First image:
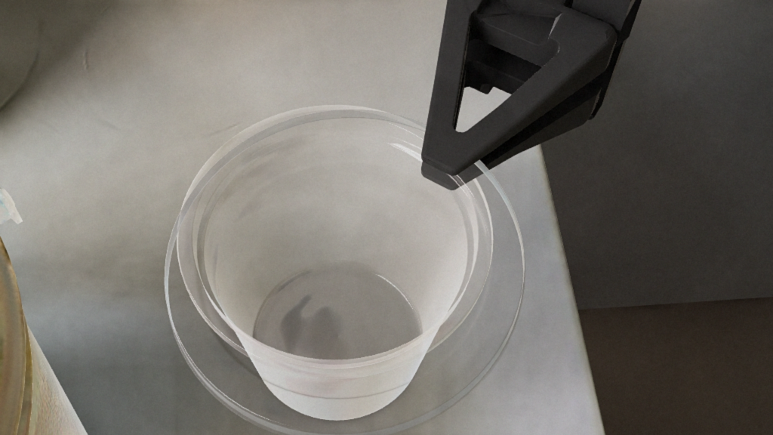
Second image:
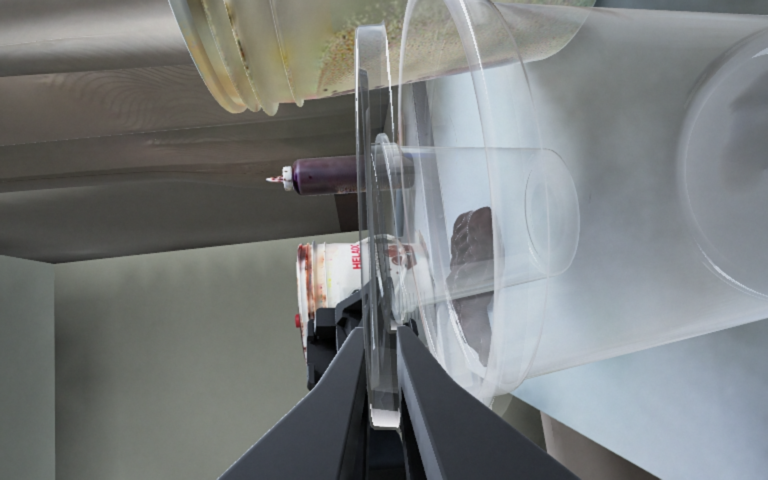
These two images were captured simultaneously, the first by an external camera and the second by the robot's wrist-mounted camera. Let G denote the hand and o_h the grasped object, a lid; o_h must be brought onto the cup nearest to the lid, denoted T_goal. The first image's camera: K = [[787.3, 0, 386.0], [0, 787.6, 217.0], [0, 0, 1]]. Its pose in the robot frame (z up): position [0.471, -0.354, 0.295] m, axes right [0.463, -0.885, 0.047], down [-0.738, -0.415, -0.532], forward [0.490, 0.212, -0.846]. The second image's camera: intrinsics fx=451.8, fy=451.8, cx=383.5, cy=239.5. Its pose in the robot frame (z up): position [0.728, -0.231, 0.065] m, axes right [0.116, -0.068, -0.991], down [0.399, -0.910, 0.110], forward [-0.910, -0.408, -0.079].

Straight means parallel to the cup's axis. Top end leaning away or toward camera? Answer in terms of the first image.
toward

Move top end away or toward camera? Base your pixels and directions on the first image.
away

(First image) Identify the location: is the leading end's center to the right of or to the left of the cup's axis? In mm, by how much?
Right, 3 mm

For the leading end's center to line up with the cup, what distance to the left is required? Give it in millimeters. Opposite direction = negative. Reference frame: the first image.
3

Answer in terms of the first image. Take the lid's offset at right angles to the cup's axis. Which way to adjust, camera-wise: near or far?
Far.

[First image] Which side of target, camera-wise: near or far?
Near.

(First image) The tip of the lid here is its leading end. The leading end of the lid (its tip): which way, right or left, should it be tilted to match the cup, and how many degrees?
Left, 4°

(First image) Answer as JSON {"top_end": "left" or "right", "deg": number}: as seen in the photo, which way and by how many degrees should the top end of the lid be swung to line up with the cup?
{"top_end": "right", "deg": 4}
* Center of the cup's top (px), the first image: [336, 224]
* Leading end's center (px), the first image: [345, 262]
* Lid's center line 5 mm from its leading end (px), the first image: [344, 256]
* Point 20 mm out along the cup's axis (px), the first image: [336, 195]
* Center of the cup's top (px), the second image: [430, 204]
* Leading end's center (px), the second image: [388, 228]
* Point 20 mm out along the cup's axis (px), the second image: [361, 211]
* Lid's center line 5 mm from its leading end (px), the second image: [373, 229]
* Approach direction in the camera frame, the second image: [0.99, -0.11, 0.08]
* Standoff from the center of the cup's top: 11 mm
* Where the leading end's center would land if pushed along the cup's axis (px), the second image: [420, 225]
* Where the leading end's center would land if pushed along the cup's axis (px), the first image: [345, 277]
